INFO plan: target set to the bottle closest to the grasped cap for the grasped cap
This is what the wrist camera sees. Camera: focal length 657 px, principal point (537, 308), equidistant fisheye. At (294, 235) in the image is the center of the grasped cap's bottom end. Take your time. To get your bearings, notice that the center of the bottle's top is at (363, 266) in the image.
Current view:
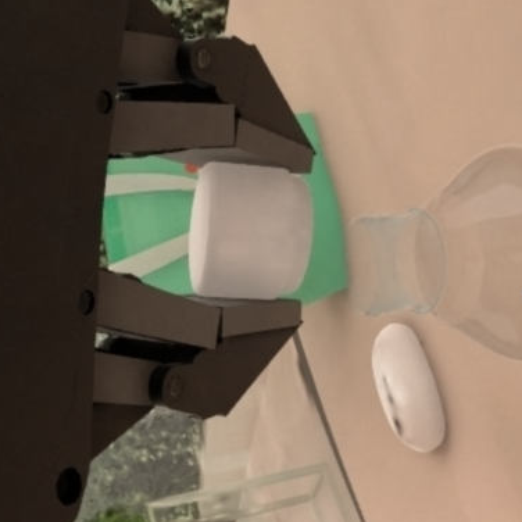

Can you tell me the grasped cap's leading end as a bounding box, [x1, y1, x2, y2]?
[278, 176, 313, 294]
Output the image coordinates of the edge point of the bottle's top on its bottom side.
(367, 317)
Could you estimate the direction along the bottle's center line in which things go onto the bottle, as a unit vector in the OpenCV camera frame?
[0.78, -0.12, 0.62]
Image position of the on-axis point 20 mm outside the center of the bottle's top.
(290, 273)
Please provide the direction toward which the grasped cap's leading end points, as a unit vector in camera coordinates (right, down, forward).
[0.78, 0.03, 0.63]
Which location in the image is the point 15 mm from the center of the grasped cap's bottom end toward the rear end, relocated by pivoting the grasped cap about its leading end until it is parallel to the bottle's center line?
(236, 239)
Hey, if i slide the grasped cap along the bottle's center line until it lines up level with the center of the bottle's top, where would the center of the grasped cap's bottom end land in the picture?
(361, 230)
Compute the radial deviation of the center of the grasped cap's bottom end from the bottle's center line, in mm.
9.3
